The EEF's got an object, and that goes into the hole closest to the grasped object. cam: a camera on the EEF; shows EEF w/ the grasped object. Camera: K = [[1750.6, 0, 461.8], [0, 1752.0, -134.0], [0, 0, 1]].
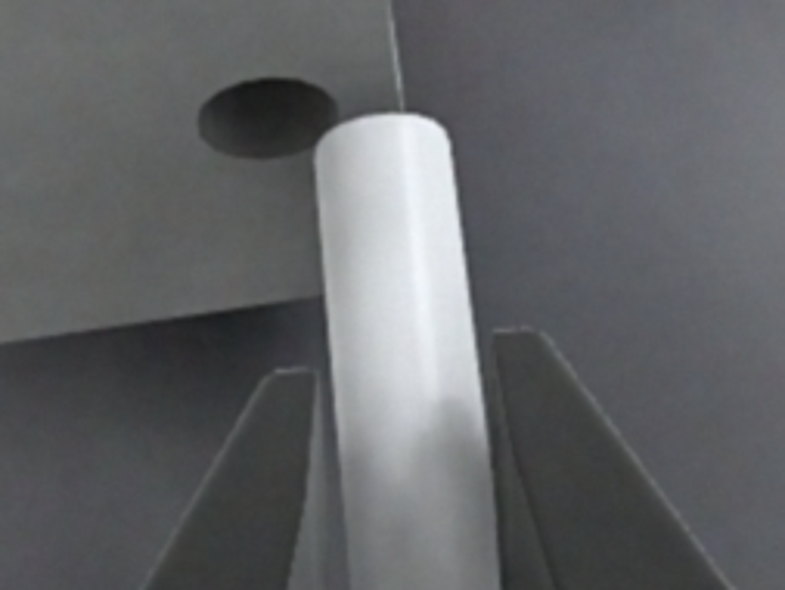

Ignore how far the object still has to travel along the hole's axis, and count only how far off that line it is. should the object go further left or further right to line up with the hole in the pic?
further left

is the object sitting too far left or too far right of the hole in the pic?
too far right

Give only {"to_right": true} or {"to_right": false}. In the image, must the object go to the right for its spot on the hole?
{"to_right": false}

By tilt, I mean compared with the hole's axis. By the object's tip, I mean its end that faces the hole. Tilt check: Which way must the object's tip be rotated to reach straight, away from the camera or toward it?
The tip must be rotated 10° away from the camera.

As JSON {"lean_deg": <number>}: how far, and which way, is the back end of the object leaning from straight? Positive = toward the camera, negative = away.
{"lean_deg": -10}
